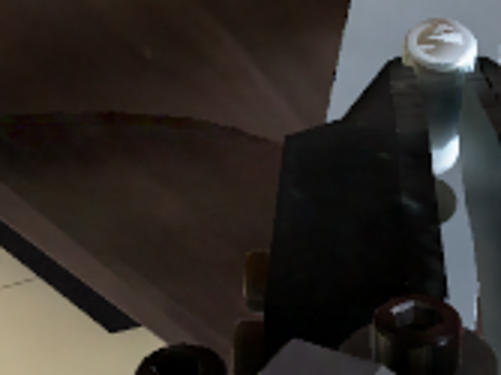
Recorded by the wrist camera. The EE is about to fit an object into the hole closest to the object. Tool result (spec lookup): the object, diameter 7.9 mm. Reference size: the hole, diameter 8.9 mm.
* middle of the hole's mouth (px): (424, 201)
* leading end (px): (429, 155)
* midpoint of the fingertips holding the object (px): (432, 74)
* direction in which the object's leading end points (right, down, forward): [0.03, 0.60, 0.80]
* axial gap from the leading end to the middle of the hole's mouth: 18 mm
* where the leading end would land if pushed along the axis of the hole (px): (419, 239)
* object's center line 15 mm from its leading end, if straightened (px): (439, 70)
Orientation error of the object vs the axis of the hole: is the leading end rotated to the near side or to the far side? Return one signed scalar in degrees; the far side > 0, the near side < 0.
-0.7
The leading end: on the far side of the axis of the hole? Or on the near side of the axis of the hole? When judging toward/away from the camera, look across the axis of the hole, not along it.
near side
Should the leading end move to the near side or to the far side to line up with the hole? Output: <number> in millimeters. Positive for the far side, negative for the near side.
7
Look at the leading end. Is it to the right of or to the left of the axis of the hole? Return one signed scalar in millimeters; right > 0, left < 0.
0
